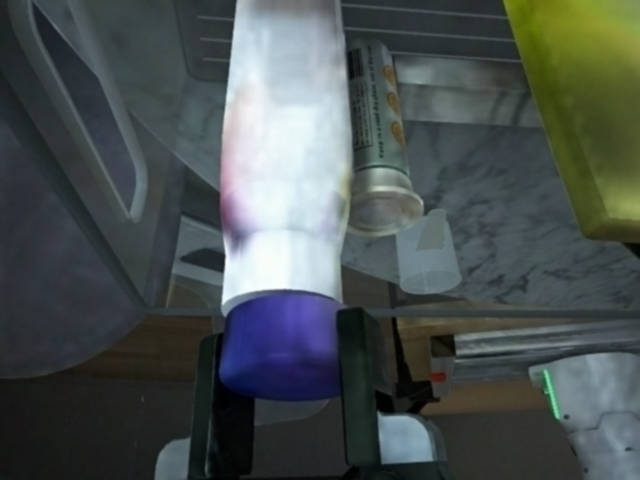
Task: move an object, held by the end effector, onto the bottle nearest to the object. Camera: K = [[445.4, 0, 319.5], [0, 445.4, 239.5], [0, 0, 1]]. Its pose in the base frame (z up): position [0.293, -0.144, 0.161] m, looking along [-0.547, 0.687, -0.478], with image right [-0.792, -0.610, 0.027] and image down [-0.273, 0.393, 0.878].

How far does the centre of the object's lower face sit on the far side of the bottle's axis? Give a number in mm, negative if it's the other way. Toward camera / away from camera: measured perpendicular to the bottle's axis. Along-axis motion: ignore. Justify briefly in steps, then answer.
Leading end at [293, 322], bottle at [282, 312]
Gap along the axis ≈ 3.2 mm
Pushed straight on, it lands at [293, 312]
Its miss has a component of 0.6 px farther from the camera
Scale that way ≈ 1.12 px/mm
Offset = 0.6 / 1.12 = 0.5 mm
Final answer: +0.5

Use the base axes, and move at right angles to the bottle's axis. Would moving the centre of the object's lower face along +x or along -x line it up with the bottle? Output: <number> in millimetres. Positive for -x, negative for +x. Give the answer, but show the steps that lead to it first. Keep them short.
Move right ≈ -3.1 mm, along [-0.83, -0.56, 0.00]
Move farther from the camera ≈ -0.5 mm, along [-0.56, 0.83, 0.00]
x: -3.1 × -0.83 + -0.5 × -0.56 = 2.9 mm
Final answer: -2.9

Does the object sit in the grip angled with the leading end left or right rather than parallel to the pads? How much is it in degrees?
0 degrees

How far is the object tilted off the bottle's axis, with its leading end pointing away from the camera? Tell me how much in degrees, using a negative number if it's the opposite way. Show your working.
If it were straight, the object would be seen about 72° from end-on
It's seen about 67° from end-on
Its rear end leans 72 - 67 = 5° closer to the camera, so its leading end points farther from the camera
Final answer: +5

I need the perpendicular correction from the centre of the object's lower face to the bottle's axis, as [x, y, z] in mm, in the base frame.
[2.9, 1.3, 0.0]

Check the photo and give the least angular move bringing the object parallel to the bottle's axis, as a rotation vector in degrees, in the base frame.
[-3, -5, 0]

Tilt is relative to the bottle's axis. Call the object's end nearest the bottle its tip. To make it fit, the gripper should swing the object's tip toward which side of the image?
Left

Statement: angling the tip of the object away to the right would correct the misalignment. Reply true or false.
false

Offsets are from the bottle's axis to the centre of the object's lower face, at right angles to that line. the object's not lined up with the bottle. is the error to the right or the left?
to the right

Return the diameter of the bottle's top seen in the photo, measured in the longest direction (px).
121 px

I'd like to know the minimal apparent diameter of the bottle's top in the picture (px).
41 px

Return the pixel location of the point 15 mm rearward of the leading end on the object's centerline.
[291, 373]

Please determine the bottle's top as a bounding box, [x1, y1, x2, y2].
[221, 289, 342, 330]

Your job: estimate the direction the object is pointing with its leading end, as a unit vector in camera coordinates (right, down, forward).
[0.00, -0.83, 0.56]

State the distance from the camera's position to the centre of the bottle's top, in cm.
13.5 cm

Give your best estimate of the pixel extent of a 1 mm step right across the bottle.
3.4

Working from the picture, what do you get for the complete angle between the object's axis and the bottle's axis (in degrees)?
6 degrees
